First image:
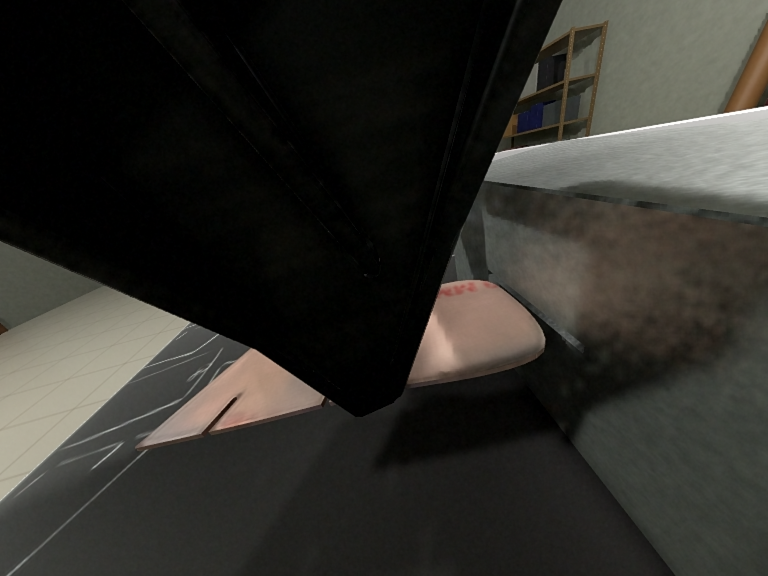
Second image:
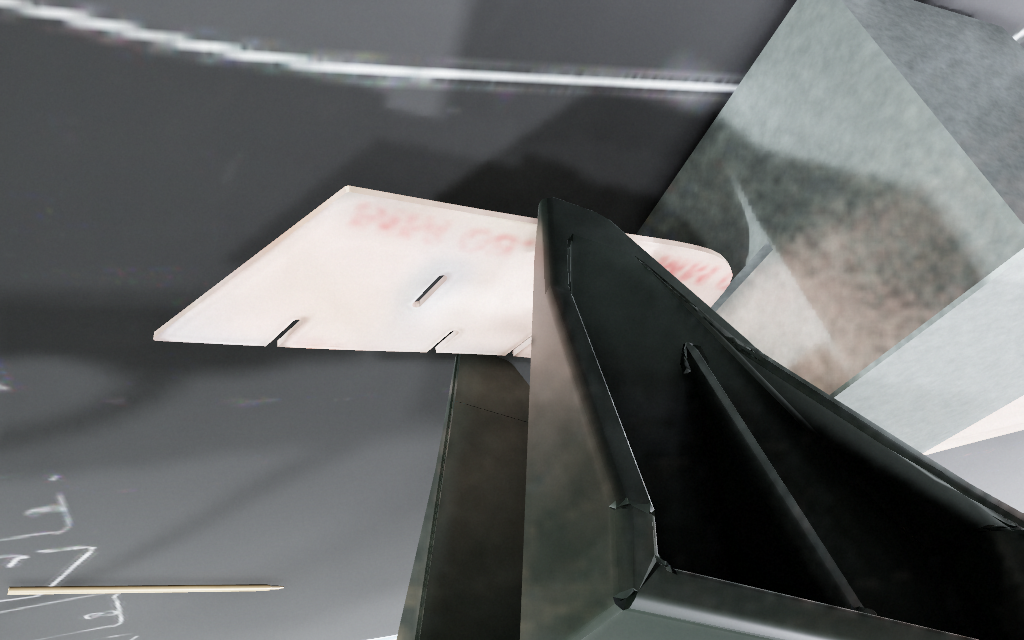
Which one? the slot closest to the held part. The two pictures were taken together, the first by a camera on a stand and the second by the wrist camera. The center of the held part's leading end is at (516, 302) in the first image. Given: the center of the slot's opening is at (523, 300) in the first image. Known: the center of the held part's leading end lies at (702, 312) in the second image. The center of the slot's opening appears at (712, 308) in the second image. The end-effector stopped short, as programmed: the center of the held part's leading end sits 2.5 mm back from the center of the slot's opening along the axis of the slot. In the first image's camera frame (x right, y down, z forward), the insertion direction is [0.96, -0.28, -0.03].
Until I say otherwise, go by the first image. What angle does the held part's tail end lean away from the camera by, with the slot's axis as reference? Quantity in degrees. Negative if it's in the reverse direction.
0

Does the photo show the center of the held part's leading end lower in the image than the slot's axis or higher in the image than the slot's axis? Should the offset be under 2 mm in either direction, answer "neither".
neither

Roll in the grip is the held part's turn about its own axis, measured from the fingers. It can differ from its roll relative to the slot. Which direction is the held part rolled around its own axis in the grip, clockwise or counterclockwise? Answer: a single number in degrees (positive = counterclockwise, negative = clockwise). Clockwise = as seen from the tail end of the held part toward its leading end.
-4

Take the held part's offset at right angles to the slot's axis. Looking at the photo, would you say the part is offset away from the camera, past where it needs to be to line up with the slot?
No

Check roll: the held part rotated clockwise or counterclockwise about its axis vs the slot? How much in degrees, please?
0°
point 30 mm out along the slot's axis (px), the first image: (427, 327)
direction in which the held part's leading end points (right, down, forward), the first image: [0.96, -0.28, -0.03]
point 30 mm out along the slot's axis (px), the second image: (593, 302)
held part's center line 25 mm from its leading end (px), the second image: (604, 307)
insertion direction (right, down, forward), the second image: [0.92, 0.03, 0.39]
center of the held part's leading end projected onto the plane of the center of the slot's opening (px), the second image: (712, 312)
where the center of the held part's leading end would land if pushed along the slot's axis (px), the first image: (524, 299)
